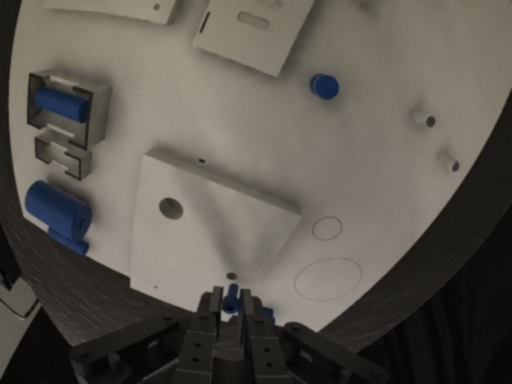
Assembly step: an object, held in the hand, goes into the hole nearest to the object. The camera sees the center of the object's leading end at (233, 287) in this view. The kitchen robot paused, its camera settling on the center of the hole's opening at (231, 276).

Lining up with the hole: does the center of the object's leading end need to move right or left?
Left
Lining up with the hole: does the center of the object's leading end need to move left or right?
Left
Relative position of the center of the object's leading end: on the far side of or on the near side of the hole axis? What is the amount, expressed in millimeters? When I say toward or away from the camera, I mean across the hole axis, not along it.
Far side, 6 mm
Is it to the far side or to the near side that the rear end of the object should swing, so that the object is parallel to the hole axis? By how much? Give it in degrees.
Far side, 20°
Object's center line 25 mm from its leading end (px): (230, 306)
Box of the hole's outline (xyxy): [226, 273, 237, 280]
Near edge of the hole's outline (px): (232, 273)
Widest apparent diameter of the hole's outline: 11 px
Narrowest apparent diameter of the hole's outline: 7 px
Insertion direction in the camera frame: [0.06, -0.50, 0.86]
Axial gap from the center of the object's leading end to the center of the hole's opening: 5 mm
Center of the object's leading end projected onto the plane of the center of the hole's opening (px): (234, 281)
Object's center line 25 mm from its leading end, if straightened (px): (229, 313)
